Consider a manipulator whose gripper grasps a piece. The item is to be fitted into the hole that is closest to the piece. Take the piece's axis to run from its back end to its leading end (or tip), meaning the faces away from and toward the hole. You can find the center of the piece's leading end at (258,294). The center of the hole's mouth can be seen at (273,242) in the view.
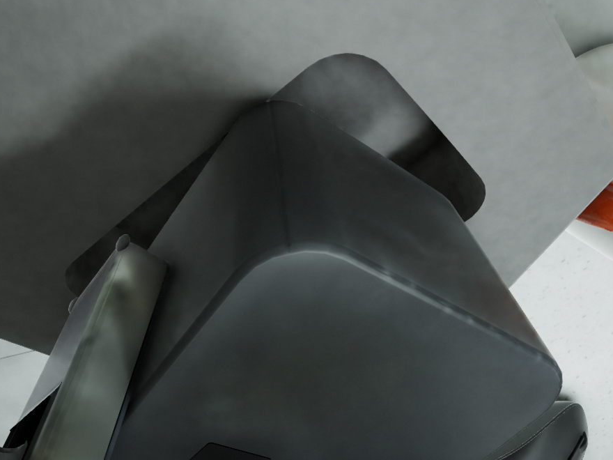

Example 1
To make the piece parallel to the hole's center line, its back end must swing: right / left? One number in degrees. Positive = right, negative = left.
0

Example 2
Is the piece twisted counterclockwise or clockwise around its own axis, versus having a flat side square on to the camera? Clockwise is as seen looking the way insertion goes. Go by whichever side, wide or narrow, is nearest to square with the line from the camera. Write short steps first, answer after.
Across its leading end, its midline runs from (149,244) to (350,336)
Square to the camera, that would run from (136,303) to (374,285)
So it's rolled about 36° clockwise
Answer: Clockwise

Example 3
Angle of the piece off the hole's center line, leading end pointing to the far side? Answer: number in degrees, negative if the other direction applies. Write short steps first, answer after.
If it were straight, the piece would be seen about 54° from end-on
It's seen about 42° from end-on
Its back end leans 54 - 42 = 12° to the near side, so its leading end points to the far side
Answer: 12

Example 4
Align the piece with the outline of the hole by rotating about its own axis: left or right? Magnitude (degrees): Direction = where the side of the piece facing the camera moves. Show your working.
Across its leading end, its midline runs from (149,244) to (350,336)
Matched to the hole, that would run from (166,226) to (333,350)
So it's rolled about 12° left
Answer: 12 degrees right

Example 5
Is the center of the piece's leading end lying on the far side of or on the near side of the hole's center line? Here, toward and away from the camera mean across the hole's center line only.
Far side

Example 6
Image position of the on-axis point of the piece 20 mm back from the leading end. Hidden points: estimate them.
(263,374)

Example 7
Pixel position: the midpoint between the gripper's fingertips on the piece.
(272,338)

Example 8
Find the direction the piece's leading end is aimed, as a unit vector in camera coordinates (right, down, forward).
[-0.11, -0.51, 0.85]

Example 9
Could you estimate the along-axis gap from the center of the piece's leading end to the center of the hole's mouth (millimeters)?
8.5

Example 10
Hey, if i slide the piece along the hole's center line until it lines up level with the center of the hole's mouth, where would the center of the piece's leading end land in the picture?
(255,261)

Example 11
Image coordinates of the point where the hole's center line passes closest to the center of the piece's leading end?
(277,274)
